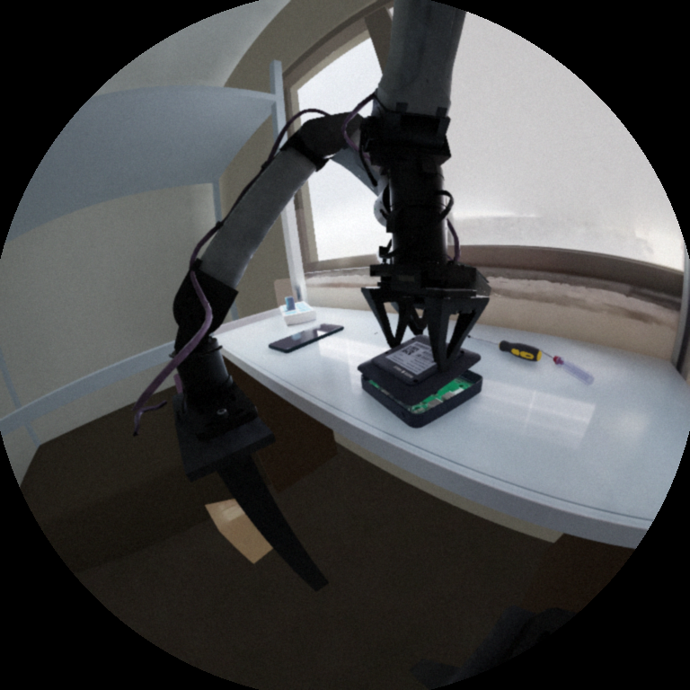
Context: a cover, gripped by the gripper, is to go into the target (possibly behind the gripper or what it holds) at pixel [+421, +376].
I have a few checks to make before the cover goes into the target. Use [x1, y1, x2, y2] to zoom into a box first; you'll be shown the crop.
[340, 240, 570, 470]
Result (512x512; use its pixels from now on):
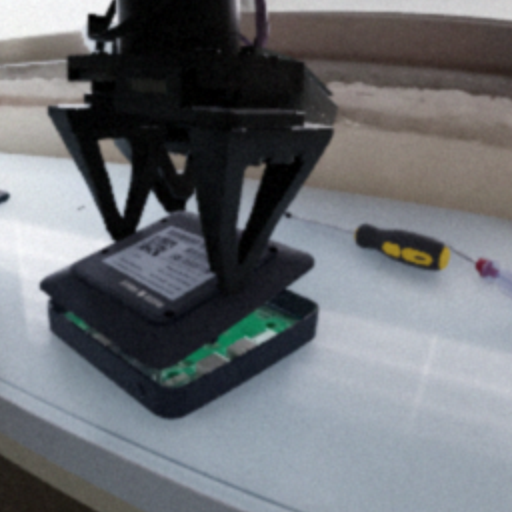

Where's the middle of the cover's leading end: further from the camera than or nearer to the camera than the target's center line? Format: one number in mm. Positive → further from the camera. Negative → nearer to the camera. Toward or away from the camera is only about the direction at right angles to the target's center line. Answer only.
-3.3

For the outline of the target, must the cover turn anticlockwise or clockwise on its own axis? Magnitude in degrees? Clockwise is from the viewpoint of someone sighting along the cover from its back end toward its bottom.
anticlockwise, 0.8°

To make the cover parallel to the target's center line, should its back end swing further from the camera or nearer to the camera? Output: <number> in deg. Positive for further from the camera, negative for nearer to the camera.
5.9

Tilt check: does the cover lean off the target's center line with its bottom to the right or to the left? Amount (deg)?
right, 6.9°

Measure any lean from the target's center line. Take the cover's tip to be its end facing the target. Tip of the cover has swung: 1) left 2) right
2
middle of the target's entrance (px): (181, 304)
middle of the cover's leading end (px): (174, 279)
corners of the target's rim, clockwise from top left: (43, 300), (187, 248), (323, 305), (170, 392)
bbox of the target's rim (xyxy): [43, 248, 323, 392]
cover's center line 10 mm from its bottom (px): (171, 262)
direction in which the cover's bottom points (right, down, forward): [0.26, 0.88, 0.39]
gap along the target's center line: 16.3 mm
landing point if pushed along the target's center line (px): (174, 307)
